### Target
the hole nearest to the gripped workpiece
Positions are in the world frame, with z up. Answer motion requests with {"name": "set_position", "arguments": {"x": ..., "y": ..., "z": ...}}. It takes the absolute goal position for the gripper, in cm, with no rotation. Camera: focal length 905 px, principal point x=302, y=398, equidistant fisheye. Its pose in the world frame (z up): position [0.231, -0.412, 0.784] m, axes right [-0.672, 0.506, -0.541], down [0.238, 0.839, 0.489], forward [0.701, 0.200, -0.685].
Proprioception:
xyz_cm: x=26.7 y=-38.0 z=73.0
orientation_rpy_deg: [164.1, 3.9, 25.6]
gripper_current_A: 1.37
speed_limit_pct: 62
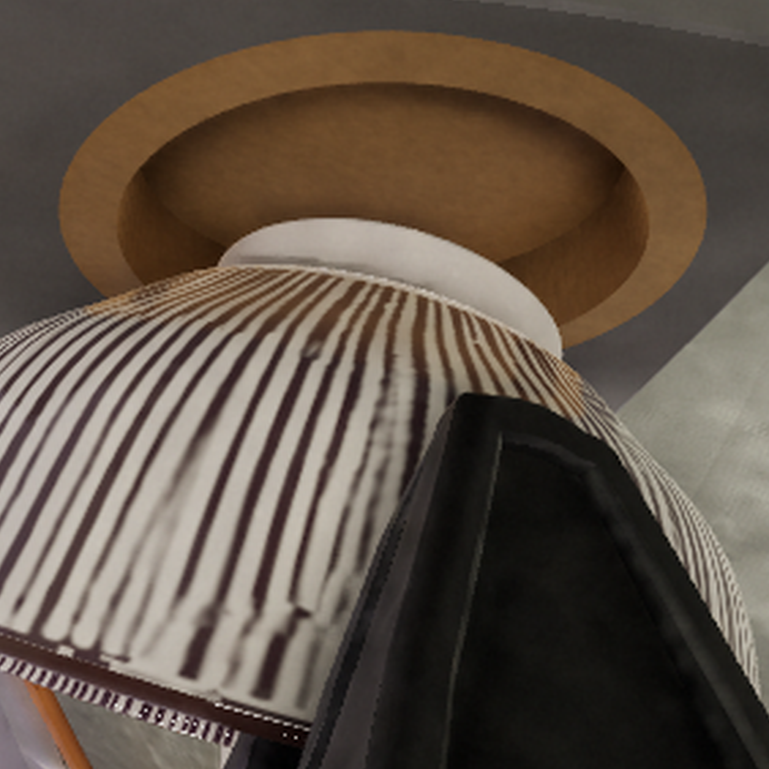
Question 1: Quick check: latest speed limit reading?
62%

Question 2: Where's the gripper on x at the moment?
26.7
